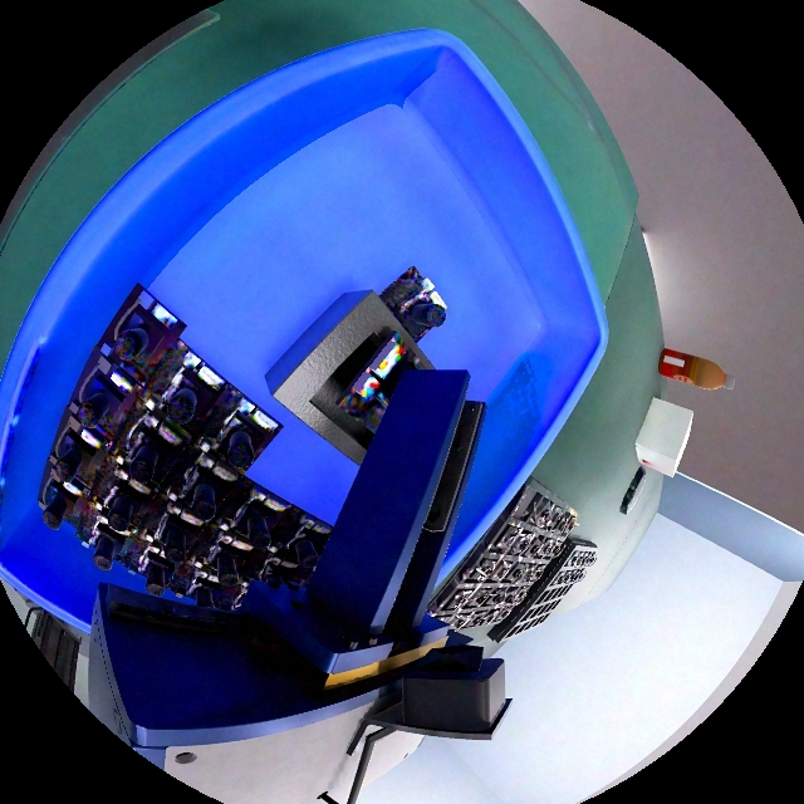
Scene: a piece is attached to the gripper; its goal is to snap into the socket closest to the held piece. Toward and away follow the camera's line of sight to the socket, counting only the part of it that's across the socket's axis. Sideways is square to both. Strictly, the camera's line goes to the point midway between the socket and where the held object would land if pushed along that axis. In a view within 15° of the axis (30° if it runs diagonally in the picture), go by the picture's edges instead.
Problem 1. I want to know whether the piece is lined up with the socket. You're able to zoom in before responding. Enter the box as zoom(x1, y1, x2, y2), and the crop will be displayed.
zoom(260, 260, 520, 520)
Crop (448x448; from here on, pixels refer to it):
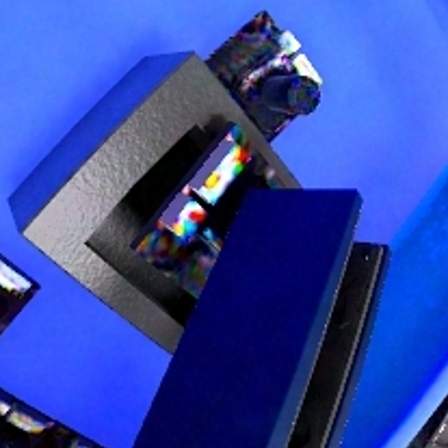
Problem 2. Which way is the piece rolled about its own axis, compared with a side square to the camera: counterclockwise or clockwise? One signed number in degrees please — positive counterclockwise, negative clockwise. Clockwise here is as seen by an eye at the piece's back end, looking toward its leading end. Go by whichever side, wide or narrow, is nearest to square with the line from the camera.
-11.5
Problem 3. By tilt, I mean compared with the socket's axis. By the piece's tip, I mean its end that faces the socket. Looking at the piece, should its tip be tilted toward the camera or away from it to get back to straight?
away
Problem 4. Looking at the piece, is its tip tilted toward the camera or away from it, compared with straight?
toward
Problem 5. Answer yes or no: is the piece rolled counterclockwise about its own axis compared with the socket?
yes
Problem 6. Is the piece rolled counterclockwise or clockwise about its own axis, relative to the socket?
counterclockwise
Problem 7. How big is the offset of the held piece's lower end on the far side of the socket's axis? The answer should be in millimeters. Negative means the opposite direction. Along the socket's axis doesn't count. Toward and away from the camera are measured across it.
+3.7
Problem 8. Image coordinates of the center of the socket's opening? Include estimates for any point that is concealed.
(190, 232)
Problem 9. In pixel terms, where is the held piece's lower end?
(222, 224)
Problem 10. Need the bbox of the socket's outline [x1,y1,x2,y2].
[81, 121, 283, 332]
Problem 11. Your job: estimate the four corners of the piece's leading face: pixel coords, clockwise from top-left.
(229, 120), (297, 207), (216, 313), (128, 246)
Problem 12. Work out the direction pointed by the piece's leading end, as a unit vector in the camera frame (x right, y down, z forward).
[-0.63, -0.36, 0.69]
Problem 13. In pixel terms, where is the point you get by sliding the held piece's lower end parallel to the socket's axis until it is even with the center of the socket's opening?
(213, 219)
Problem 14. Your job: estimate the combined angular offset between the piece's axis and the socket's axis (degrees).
12.3°
